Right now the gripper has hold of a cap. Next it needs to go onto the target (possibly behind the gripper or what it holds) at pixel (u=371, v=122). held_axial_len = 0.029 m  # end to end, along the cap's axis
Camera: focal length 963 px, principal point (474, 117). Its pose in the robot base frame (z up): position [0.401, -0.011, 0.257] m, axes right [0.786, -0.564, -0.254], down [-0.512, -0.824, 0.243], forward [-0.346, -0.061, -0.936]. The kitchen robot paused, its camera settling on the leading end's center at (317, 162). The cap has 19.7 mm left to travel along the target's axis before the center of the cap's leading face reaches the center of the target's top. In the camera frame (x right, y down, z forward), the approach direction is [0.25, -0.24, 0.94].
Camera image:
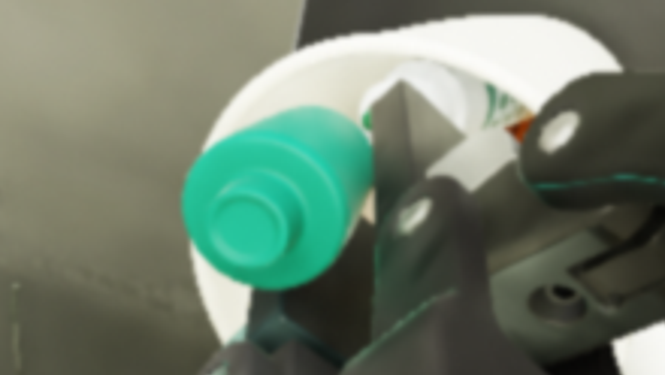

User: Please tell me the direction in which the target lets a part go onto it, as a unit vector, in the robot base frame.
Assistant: [0.00, 0.00, -1.00]
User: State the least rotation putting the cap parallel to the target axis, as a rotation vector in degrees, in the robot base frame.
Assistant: [-2, -8, 0]
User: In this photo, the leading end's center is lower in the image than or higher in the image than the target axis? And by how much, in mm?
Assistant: Lower, 0.4 mm
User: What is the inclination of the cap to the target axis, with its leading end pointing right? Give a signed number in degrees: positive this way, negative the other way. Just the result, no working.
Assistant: -7
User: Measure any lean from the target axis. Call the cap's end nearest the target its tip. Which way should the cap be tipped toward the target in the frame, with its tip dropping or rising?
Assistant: rising
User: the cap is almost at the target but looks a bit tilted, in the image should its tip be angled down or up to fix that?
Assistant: its tip should be angled up.
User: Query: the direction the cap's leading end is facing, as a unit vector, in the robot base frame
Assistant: [-0.14, 0.03, -0.99]
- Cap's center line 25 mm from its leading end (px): (251, 215)
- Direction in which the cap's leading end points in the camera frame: [0.13, -0.19, 0.97]
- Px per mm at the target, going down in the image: 6.3
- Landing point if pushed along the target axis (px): (369, 125)
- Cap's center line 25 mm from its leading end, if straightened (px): (225, 226)
